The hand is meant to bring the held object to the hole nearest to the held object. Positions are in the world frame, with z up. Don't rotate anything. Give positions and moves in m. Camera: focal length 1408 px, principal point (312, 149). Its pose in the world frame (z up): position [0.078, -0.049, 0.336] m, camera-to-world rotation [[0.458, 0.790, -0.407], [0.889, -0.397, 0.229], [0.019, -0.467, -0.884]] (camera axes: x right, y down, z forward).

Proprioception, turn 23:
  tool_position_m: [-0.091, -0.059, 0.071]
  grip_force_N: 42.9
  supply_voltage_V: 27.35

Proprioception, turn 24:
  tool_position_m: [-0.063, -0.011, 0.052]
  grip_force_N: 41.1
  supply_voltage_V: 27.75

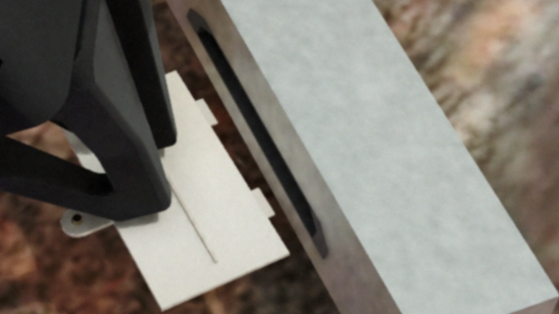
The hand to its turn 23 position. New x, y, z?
[-0.091, -0.059, 0.071]
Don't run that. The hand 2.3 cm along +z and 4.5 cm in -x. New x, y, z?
[-0.108, -0.011, 0.075]
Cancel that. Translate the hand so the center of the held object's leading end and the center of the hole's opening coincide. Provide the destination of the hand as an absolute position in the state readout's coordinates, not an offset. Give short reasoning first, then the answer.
Now at [-0.063, -0.011, 0.052]
Move by [-0.001, 0.005, 0.008]
x: -0.063 - 0.001 = -0.064
y: -0.011 + 0.005 = -0.006
z: 0.052 + 0.008 = 0.060
Answer: [-0.064, -0.006, 0.060]
